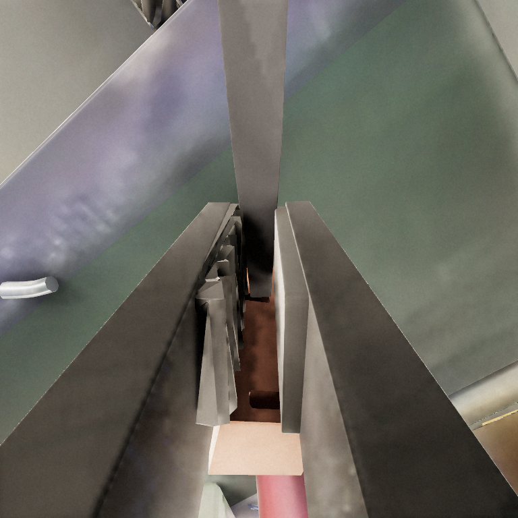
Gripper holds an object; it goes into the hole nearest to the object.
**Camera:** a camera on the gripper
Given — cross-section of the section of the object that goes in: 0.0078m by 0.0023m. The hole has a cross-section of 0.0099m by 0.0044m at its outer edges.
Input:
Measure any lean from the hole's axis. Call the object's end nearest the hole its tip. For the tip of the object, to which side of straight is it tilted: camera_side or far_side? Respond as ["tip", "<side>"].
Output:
["tip", "far_side"]

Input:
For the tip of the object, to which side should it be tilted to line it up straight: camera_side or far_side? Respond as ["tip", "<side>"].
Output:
["tip", "camera_side"]

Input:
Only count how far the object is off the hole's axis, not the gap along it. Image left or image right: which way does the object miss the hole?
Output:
Image right

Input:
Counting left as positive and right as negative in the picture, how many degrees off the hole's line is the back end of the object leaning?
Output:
10.8°

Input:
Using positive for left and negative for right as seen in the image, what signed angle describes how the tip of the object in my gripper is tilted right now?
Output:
-10.8°
